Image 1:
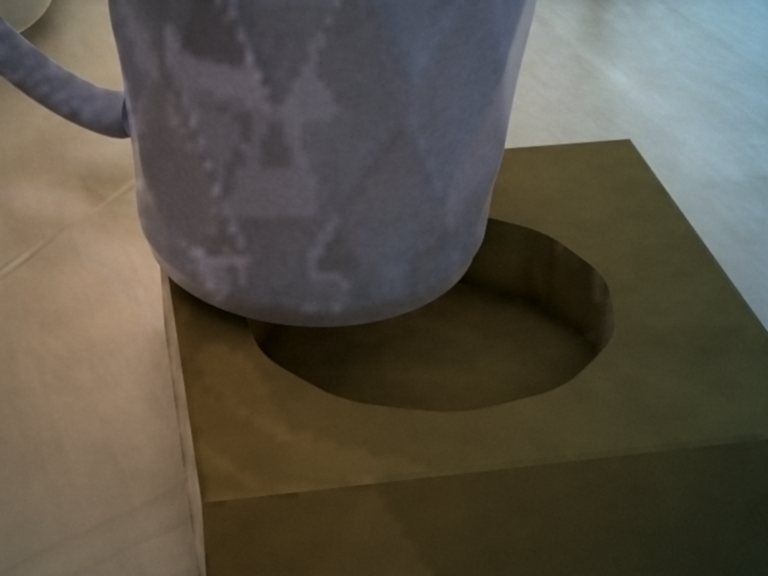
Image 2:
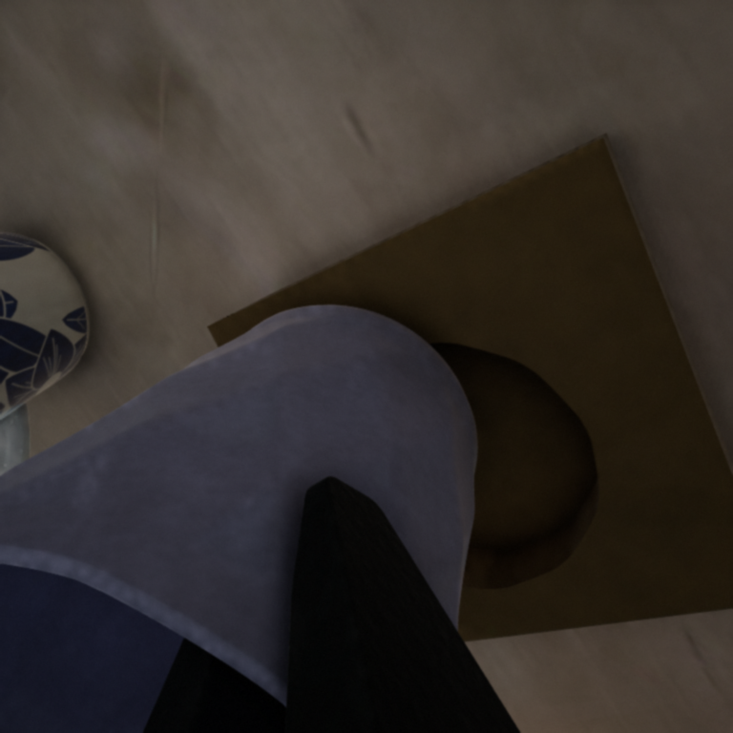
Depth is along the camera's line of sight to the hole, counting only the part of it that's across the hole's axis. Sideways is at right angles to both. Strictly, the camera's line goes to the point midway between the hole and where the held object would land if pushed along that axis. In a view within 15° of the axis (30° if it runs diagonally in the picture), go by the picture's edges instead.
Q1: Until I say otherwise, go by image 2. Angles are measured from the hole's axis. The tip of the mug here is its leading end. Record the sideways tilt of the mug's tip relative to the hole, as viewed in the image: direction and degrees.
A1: Left, 5°
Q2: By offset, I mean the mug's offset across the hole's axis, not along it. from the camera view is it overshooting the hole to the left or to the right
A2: to the left
